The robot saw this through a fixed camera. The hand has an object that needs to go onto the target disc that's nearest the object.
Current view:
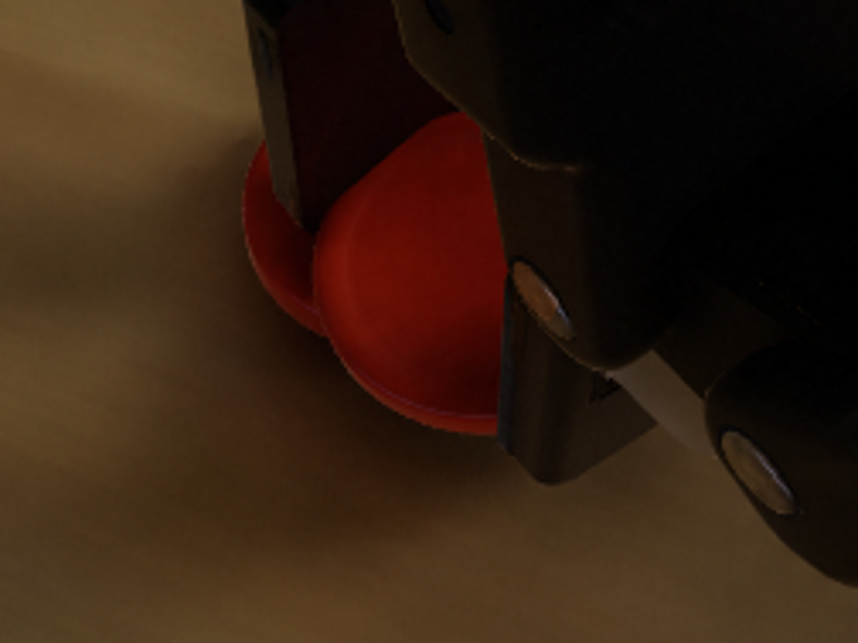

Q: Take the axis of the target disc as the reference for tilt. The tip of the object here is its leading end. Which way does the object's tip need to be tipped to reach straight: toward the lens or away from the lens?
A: Toward the lens, by 7°.

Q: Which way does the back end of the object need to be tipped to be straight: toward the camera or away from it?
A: The back end needs to be tipped away from the camera.

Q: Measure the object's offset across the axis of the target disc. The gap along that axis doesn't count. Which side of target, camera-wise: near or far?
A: Near.

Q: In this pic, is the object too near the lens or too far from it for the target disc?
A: Too near

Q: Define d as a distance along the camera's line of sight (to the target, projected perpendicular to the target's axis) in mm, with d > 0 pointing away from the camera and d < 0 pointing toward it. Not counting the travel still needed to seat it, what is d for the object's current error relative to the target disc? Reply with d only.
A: -11.4

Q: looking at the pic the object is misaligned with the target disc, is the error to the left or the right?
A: to the right

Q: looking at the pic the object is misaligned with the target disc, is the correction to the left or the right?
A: to the left

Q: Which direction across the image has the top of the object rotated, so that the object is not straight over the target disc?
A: Left

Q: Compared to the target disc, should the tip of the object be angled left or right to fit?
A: Left.
